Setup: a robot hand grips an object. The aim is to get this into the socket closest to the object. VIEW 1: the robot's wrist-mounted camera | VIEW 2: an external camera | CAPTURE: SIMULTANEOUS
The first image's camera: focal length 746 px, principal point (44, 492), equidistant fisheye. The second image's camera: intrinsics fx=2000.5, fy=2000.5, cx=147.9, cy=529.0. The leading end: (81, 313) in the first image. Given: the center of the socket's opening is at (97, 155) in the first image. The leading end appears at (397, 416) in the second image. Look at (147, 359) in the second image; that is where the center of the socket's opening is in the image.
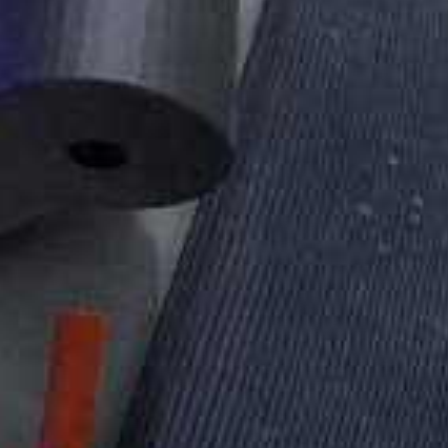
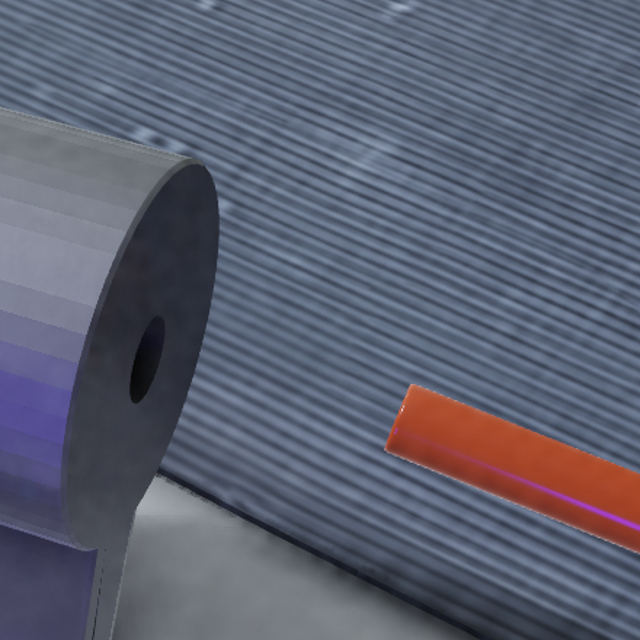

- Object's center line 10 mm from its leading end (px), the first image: (73, 372)
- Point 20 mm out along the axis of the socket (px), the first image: (85, 255)
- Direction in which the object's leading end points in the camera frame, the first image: [0.13, -0.98, -0.12]
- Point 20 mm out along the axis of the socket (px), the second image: (303, 405)
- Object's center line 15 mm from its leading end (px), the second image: (518, 465)
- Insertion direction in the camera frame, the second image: [-0.92, -0.29, 0.24]
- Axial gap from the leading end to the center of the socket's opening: 31 mm
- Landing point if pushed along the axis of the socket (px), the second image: (147, 343)
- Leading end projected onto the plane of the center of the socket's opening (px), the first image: (101, 149)

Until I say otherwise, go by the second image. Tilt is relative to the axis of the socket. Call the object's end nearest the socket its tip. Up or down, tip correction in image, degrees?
Down 5°

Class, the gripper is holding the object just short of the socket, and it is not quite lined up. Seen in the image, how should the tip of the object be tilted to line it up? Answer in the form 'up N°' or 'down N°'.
down 5°

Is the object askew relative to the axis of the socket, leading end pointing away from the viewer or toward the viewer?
Toward

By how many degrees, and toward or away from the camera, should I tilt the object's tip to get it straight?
7 degrees, away from the camera.

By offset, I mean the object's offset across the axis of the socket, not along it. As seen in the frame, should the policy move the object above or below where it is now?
Below
